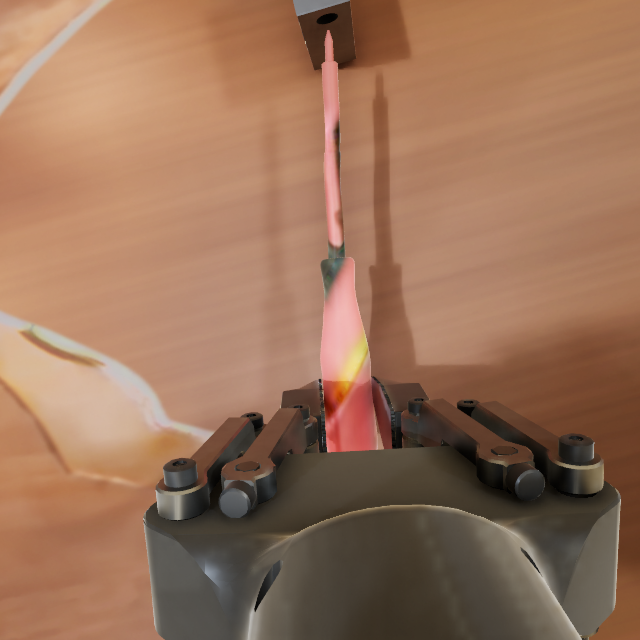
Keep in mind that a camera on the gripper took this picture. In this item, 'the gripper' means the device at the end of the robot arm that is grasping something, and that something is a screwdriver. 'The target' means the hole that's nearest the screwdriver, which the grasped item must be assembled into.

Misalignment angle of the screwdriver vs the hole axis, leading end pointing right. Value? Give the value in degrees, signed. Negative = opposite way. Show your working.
Leading end at (328, 30)
50 mm back along its center line: (336, 169)
If it were straight, that would be at (360, 165)
The difference has a component of 23.8 px left
At about 2.73 px/mm, that's 23.8 / 2.73 = 8.7 mm
Its back end leans asin(8.7 / 50) = 10° that way, so its leading end points right
Answer: 10

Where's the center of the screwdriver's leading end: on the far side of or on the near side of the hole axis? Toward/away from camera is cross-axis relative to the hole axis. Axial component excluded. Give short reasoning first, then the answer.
Leading end at (328, 30), hole at (327, 18)
Gap along the axis ≈ 2.6 mm
Pushed straight in, it lands at (326, 23)
Its miss has a component of 4.1 px to the far side
Scale that way ≈ 1.18 px/mm
Offset = 4.1 / 1.18 = 3.5 mm
Answer: Far side
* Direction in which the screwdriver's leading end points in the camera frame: [-0.06, -1.00, -0.06]
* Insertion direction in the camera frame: [-0.24, -0.97, -0.05]
